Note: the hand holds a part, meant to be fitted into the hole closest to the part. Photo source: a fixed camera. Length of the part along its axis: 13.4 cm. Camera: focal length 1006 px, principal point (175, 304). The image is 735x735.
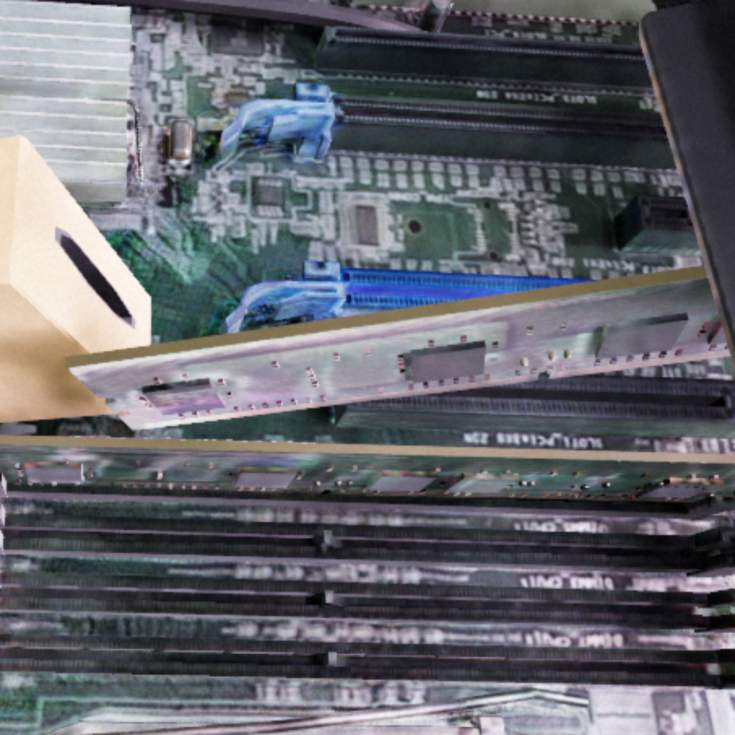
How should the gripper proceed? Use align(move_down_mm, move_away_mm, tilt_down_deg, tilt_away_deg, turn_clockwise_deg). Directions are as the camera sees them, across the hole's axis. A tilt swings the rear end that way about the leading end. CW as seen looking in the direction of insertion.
align(-16.6, 8.9, 3, -3, 0)
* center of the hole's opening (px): (99, 283)
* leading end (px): (102, 397)
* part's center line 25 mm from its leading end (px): (276, 374)
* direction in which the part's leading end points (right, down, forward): [-0.97, 0.15, 0.20]
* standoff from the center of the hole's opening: 1.8 mm
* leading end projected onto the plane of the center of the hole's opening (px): (90, 398)
